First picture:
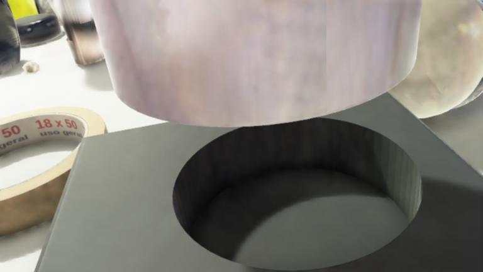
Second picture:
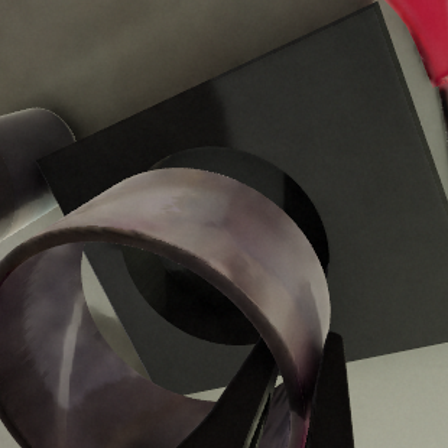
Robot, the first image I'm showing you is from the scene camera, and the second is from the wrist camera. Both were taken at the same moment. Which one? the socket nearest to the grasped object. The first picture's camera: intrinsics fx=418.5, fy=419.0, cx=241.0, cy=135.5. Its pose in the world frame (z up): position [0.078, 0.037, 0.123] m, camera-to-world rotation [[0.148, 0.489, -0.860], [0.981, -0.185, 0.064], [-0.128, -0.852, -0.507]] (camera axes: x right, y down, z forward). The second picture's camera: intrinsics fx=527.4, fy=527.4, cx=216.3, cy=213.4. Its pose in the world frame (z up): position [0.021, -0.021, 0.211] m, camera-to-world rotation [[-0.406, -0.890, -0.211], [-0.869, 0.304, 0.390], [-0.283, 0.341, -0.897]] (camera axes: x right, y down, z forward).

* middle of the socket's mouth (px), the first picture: (291, 175)
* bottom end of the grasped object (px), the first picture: (259, 56)
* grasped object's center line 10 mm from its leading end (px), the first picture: (256, 20)
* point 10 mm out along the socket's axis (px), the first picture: (289, 150)
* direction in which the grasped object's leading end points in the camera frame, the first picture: [0.11, 0.86, 0.50]
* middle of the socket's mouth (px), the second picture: (219, 252)
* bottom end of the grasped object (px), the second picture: (192, 298)
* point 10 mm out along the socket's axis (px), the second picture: (211, 263)
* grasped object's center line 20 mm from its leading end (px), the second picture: (166, 335)
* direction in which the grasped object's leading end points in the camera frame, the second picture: [0.29, -0.35, 0.89]
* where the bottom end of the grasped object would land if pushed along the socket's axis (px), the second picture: (231, 239)
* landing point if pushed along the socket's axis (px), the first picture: (274, 184)
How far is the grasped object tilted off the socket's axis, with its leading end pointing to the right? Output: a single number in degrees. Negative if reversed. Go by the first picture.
-0.7
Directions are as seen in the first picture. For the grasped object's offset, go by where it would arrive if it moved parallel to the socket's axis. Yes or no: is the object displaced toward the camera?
Yes
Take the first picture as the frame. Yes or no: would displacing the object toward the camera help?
No
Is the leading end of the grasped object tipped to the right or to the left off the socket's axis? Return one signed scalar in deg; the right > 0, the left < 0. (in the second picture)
0.6
